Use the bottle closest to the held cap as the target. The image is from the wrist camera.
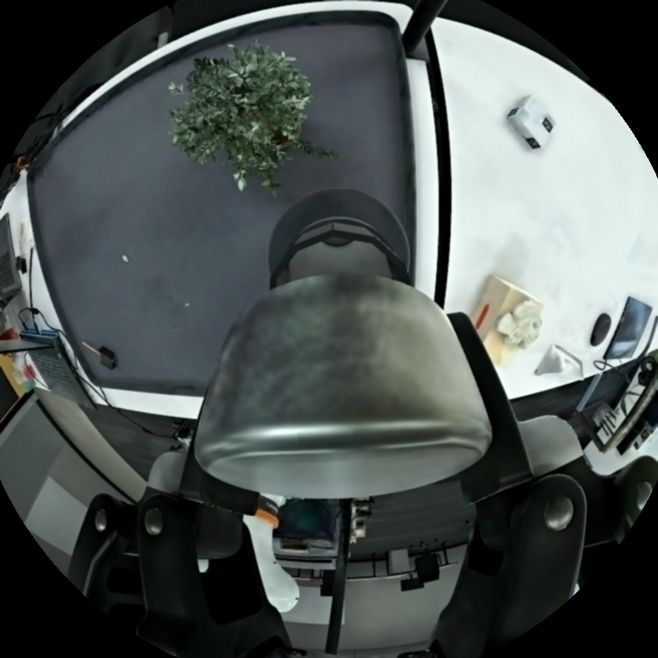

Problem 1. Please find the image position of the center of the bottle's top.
(340, 305)
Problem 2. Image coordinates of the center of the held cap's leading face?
(340, 372)
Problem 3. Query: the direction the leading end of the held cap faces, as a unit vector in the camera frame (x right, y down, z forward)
[-0.02, -0.71, 0.70]
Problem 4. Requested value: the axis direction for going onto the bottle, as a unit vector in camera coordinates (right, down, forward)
[0.02, -0.49, 0.87]
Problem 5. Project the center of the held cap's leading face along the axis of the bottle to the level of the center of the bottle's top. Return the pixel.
(338, 318)
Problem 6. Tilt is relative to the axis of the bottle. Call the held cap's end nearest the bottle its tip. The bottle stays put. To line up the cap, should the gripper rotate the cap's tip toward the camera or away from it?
Rotate the tip 16.1° away from the camera.
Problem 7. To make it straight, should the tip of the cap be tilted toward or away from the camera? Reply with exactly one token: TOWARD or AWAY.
AWAY
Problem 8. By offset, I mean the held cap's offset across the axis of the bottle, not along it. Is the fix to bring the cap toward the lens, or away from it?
Toward the lens, 4.2 mm.
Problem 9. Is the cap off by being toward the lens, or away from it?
Away from the lens, 4.2 mm.
